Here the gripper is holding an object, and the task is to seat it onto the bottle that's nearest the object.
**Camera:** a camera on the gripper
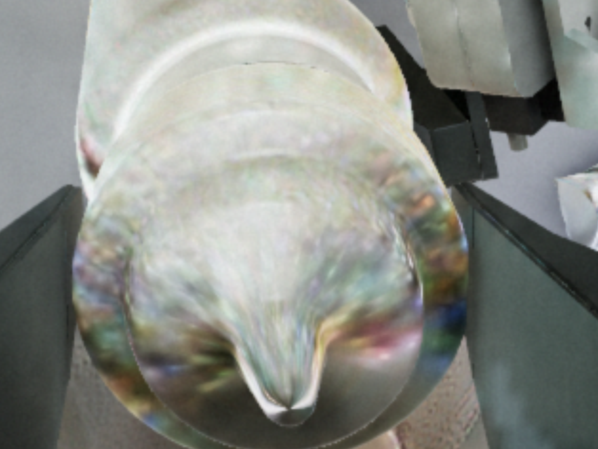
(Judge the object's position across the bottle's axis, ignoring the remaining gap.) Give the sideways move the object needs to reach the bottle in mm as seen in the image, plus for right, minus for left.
+2.2 mm
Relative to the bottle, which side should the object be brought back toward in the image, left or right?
Right
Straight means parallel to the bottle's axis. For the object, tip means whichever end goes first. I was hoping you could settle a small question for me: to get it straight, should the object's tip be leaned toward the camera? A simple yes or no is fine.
Yes
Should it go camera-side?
No.
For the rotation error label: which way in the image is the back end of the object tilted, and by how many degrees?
Left, 7°
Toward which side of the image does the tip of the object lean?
Right
